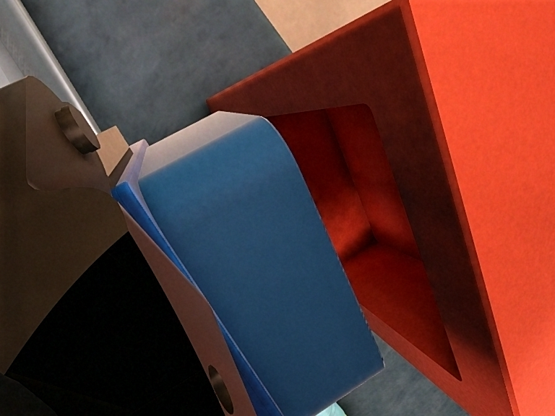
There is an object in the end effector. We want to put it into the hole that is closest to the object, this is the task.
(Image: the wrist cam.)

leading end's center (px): (289, 222)
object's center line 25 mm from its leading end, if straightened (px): (201, 275)
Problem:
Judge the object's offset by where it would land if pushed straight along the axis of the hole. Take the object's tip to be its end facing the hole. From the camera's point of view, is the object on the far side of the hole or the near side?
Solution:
The near side
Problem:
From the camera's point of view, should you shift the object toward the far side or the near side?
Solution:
The far side
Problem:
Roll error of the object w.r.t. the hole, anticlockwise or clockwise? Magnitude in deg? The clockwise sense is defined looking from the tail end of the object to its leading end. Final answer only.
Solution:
clockwise, 3°
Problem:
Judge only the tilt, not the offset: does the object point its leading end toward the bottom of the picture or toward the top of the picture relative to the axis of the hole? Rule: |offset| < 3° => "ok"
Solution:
ok
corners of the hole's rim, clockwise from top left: (251, 118), (368, 102), (463, 384), (323, 275)
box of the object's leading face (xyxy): [215, 109, 395, 384]
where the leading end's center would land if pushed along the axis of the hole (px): (327, 199)
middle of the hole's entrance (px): (336, 225)
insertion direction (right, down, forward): [0.84, -0.49, 0.22]
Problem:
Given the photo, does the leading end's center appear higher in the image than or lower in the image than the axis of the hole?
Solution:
higher
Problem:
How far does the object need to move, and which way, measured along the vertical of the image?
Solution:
7.1 mm toward the bottom
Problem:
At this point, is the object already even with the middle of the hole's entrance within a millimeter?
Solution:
no
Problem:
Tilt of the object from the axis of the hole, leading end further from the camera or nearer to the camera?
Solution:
nearer
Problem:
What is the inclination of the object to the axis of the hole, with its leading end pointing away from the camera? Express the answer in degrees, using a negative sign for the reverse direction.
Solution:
-4
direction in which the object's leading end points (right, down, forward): [0.86, -0.49, 0.14]
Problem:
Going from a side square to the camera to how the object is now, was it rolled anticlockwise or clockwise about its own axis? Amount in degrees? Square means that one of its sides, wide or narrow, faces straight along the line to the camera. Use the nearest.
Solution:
clockwise, 26°
